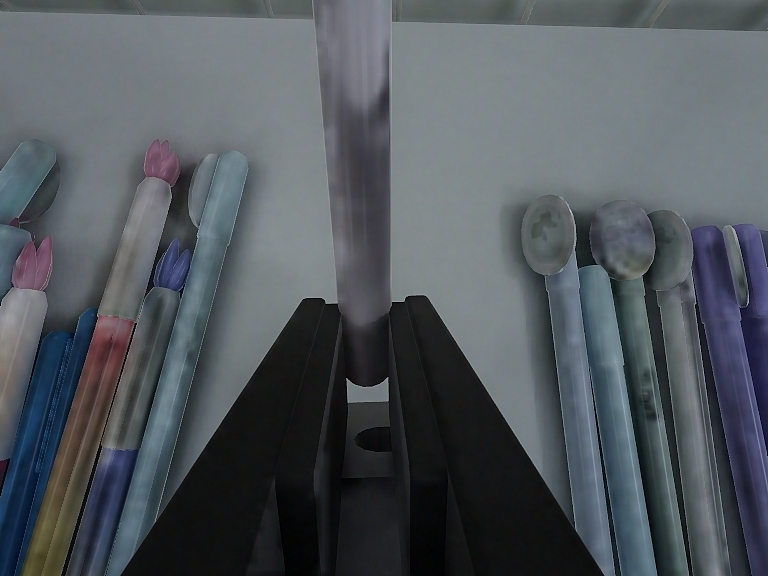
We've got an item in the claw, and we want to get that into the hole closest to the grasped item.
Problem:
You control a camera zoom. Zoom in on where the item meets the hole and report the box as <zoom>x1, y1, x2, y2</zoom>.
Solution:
<zoom>230, 200, 520, 490</zoom>
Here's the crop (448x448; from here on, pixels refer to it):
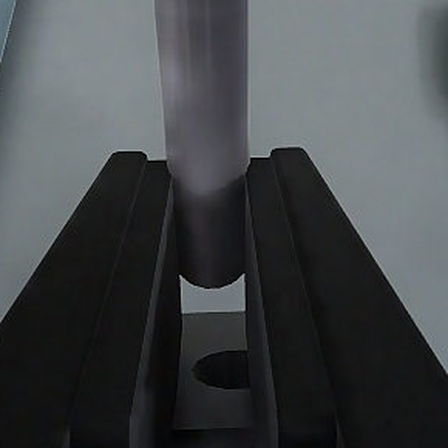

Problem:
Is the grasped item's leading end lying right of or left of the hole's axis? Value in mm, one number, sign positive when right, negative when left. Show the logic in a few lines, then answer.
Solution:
Leading end at [212, 268], hole at [236, 368]
Gap along the axis ≈ 10.3 mm
Pushed straight in, it lands at [215, 352]
Its miss has a component of 21.4 px left
Scale that way ≈ 8.55 px/mm
Offset = 21.4 / 8.55 = 2.5 mm
Answer: -2.5

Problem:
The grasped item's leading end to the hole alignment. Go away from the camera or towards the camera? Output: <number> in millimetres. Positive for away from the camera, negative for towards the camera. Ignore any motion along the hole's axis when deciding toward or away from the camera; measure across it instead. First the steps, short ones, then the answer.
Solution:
Leading end at [212, 268], hole at [236, 368]
Gap along the axis ≈ 10.3 mm
Pushed straight in, it lands at [215, 352]
Its miss has a component of 16.8 px away from the camera
Scale that way ≈ 3.6 px/mm
Offset = 16.8 / 3.6 = 4.7 mm
Answer: -4.7

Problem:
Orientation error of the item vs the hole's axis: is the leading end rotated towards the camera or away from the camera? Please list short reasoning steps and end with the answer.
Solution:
If it were straight, the item would be seen about 74° from end-on
It's seen about 50° from end-on
Its rear end leans 74 - 50 = 24° towards the camera, so its leading end points away from the camera
Answer: away

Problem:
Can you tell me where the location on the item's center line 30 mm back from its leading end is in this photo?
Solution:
[202, 27]

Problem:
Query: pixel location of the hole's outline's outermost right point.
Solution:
[282, 366]

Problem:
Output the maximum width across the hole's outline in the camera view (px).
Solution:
91 px

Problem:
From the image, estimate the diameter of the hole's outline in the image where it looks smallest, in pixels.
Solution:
39 px

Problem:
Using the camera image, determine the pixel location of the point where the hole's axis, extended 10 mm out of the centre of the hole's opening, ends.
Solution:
[234, 281]
